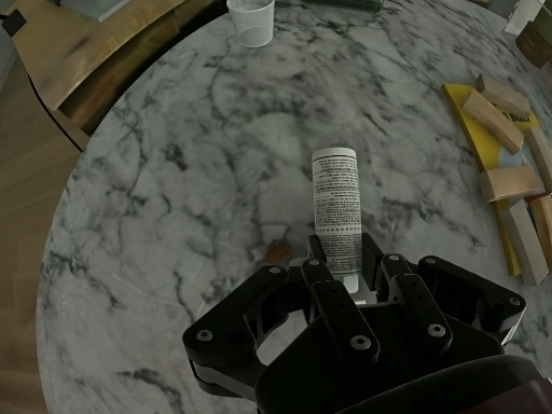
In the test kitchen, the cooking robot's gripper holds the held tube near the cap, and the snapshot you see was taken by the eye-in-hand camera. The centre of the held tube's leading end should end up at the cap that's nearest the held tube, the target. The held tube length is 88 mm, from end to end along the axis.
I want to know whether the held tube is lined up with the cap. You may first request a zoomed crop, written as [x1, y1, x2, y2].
[230, 150, 430, 350]
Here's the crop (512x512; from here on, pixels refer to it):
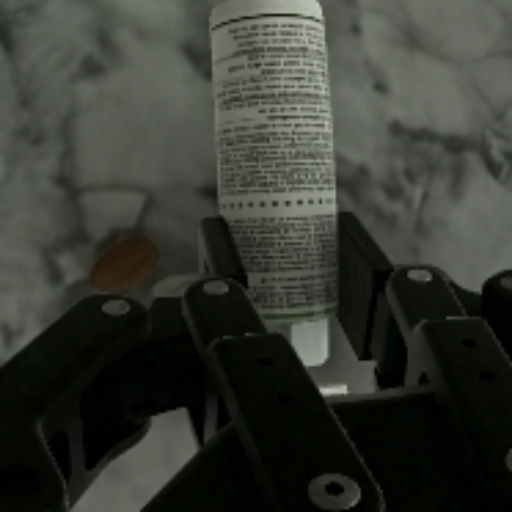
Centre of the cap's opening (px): (289, 389)
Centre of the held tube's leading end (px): (281, 359)
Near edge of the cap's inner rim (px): (290, 391)
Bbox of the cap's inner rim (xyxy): [240, 384, 339, 393]
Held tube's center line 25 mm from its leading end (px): (280, 259)
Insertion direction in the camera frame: [0.03, 0.95, -0.32]
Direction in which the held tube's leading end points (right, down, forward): [0.03, 0.99, -0.09]
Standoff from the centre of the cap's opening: 7.7 mm
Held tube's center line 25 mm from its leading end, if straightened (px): (275, 260)
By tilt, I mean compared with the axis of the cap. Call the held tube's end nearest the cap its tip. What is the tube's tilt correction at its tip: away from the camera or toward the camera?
The tip needs 13° toward the camera.
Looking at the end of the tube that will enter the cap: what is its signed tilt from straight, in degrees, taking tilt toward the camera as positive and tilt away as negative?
-13°
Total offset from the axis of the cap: 2.8 mm
